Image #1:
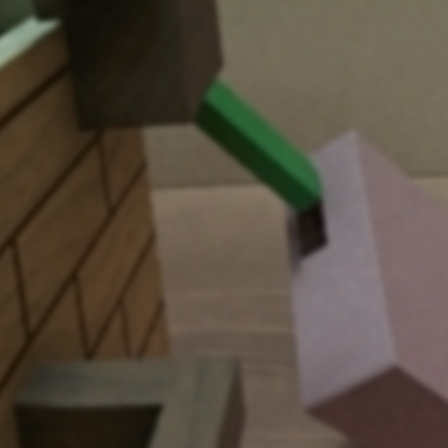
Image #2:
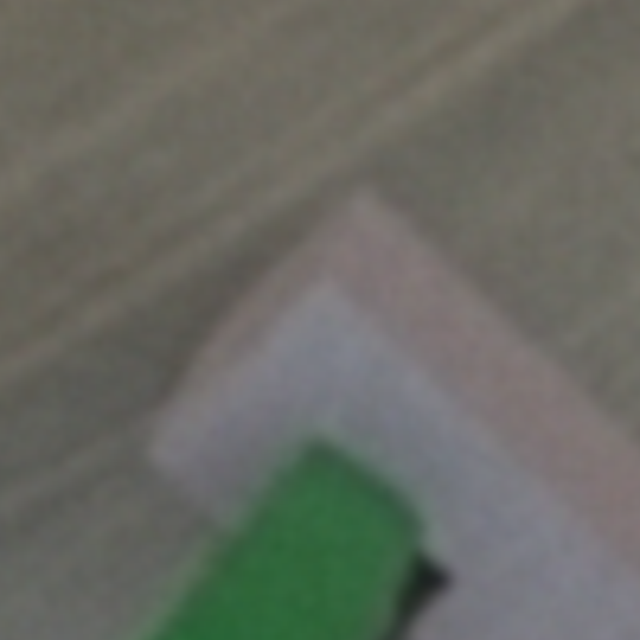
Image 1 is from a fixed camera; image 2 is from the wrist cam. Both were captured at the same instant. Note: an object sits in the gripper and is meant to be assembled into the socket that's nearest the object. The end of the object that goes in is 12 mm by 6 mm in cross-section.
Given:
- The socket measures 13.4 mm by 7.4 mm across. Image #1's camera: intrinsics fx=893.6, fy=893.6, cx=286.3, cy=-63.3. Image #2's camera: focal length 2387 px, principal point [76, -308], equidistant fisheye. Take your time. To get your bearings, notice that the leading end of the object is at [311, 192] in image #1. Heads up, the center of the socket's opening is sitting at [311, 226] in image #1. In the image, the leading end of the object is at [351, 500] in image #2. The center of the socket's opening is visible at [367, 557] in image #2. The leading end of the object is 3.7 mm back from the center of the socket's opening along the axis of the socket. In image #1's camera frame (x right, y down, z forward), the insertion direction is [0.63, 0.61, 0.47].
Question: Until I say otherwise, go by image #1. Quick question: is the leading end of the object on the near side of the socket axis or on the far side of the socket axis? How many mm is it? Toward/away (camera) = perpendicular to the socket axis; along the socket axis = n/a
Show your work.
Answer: Image #1: leading end at [311, 192], socket at [311, 226]
Image #2: leading end at [351, 500], socket at [367, 557]
Let g be the gap along the axis, d the offset away from image #1's camera, and s the offset downward in image #1
s ≈ -5.8 mm
In image #1 it looks 4.1 mm out along the axis: 0.75 g + 0.66 d + 0.01 s = 4.1
In image #2 it looks -2.2 mm across the axis (right is positive): -1.0 d + 0.03 s = -2.2
Solving: g = 3.8 mm, d = 2.0 mm
=> 2.0 mm to the far side
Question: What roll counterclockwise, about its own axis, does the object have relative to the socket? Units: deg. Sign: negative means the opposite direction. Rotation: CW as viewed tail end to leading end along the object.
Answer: 7
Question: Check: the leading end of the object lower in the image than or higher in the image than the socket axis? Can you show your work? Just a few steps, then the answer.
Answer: Leading end at [311, 192], socket at [311, 226]
Gap along the axis ≈ 3.7 mm
Pushed straight in, it lands at [321, 200]
Its miss has a component of 27.0 px toward the top of the picture
Scale that way ≈ 4.66 px/mm
Offset = 27.0 / 4.66 = 5.8 mm
=> higher
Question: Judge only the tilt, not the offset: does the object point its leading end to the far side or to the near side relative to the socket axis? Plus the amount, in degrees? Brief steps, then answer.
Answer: If it were straight, the object would be seen about 50° from end-on
It's seen about 54° from end-on
Its tail end leans 54 - 50 = 4° to the far side, so its leading end points to the near side
=> 4 degrees to the near side
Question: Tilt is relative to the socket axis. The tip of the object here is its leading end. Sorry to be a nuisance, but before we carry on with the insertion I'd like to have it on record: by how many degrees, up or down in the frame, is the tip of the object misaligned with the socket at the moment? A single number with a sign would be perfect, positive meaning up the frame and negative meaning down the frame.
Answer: -3°
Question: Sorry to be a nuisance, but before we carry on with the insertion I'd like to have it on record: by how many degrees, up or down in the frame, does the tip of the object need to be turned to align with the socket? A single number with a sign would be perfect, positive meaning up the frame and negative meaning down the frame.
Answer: +3°
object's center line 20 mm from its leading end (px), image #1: [252, 141]
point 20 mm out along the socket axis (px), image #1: [251, 182]
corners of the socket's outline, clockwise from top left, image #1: [295, 209], [321, 194], [328, 245], [300, 260]
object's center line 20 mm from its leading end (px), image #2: [315, 559]
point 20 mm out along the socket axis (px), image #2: [350, 636]
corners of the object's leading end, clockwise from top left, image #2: [325, 434], [423, 509], [377, 565], [280, 490]
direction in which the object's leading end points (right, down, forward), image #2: [0.24, 0.11, 0.96]
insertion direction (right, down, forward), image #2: [0.18, 0.05, 0.98]
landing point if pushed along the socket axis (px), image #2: [355, 487]
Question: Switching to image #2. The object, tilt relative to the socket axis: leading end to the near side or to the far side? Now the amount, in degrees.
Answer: 3 degrees to the far side
